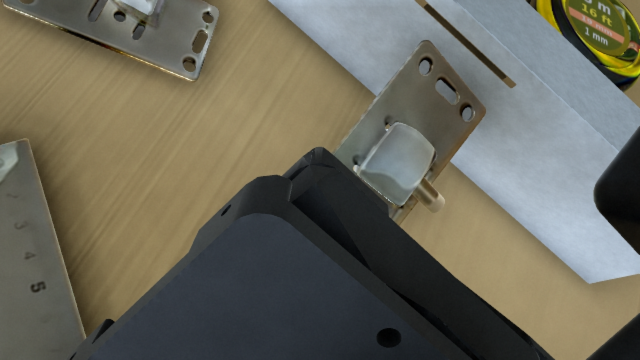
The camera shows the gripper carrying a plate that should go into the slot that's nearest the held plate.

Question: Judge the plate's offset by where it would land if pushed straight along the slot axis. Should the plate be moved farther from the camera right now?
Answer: Yes
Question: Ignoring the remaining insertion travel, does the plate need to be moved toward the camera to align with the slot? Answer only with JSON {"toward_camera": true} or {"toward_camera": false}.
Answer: {"toward_camera": false}
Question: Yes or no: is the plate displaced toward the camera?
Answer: Yes
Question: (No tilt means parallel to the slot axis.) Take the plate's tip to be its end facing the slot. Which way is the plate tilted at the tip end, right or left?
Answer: Right
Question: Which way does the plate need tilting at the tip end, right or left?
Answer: Left
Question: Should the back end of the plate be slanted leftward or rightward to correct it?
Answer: It should be slanted rightward.
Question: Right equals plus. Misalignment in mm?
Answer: 4 mm
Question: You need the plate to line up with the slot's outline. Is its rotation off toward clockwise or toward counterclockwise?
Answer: It's off toward clockwise.
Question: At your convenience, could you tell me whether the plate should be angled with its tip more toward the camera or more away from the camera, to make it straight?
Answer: Away
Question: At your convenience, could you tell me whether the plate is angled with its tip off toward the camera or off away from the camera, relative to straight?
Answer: Toward
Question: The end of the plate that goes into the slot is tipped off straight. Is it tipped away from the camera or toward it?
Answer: toward
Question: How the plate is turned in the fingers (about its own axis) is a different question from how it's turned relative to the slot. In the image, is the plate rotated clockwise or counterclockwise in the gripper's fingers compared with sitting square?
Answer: clockwise
